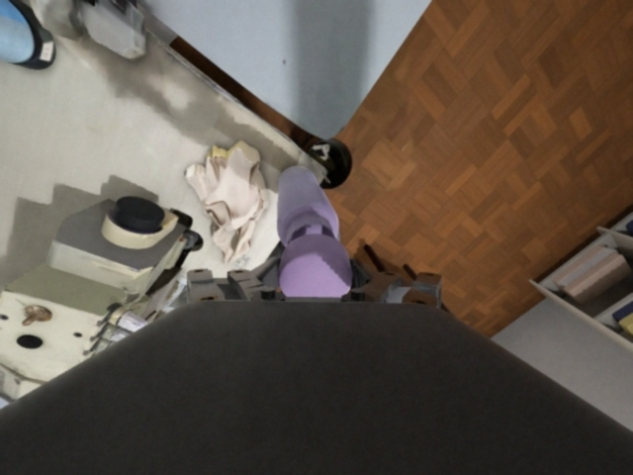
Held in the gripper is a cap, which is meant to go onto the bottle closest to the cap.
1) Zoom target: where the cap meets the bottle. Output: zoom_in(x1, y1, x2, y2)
zoom_in(270, 200, 380, 310)
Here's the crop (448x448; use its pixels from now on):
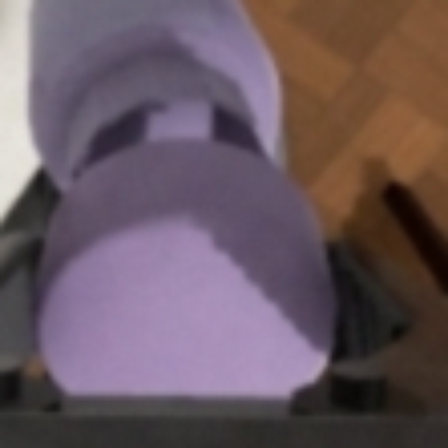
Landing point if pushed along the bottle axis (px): (167,182)
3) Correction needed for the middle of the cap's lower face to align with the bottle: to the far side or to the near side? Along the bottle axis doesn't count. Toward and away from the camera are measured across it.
Far side
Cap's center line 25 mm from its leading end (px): (183,337)
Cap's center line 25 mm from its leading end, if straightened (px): (203,329)
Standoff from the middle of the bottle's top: 28.0 mm
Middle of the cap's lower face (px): (184,251)
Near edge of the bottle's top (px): (153,97)
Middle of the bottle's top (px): (176,191)
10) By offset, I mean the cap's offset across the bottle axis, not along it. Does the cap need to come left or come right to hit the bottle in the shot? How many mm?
Right, 1.5 mm
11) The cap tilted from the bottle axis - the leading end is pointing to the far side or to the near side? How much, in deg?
Near side, 2°
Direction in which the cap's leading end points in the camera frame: [0.00, -0.53, 0.85]
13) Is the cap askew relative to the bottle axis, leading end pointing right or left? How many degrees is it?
Right, 9°
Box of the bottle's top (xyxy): [71, 96, 278, 276]
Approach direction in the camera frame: [-0.14, -0.47, 0.87]
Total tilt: 9°
